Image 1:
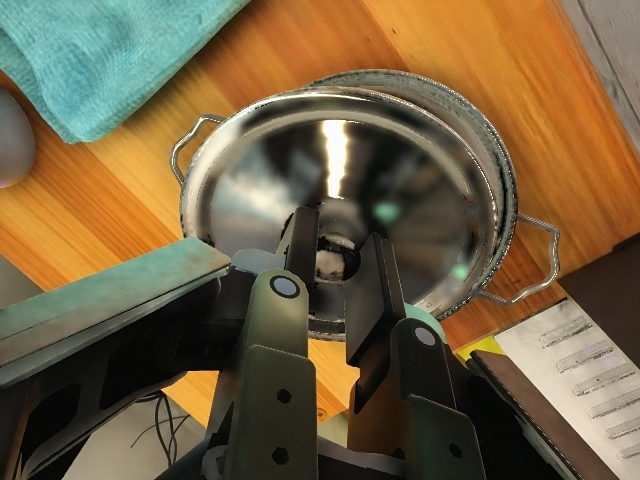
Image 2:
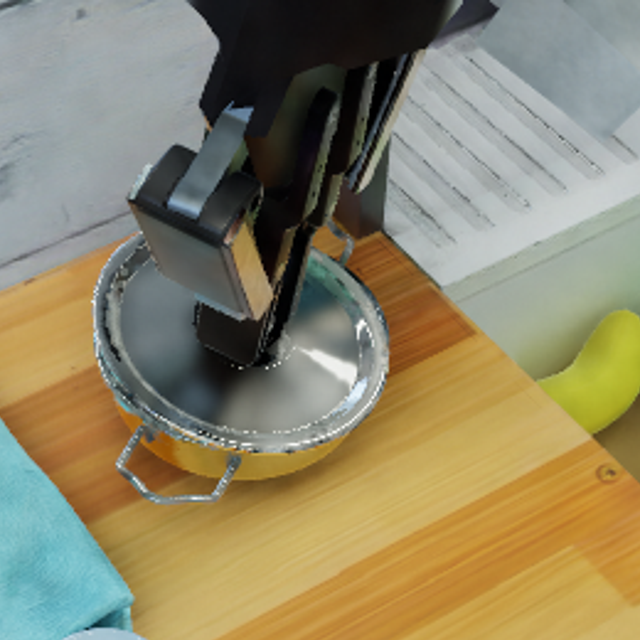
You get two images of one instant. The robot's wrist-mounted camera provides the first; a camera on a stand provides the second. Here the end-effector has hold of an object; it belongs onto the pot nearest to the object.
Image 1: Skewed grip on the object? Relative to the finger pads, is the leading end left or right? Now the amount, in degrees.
0.2° right
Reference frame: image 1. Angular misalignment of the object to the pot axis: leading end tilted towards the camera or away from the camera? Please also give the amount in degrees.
13.1° towards
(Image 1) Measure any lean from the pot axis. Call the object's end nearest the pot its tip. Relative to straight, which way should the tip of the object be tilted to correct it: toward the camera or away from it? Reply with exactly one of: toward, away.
away
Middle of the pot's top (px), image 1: (368, 223)
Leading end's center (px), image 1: (334, 237)
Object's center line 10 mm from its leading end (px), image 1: (332, 257)
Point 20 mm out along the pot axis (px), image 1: (369, 249)
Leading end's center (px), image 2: (240, 334)
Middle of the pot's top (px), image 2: (241, 334)
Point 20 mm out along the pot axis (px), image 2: (243, 291)
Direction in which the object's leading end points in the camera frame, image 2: [-0.21, 0.56, 0.80]
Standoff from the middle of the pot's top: 11.4 mm
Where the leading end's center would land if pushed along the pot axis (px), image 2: (239, 358)
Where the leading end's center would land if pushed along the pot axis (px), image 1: (336, 223)
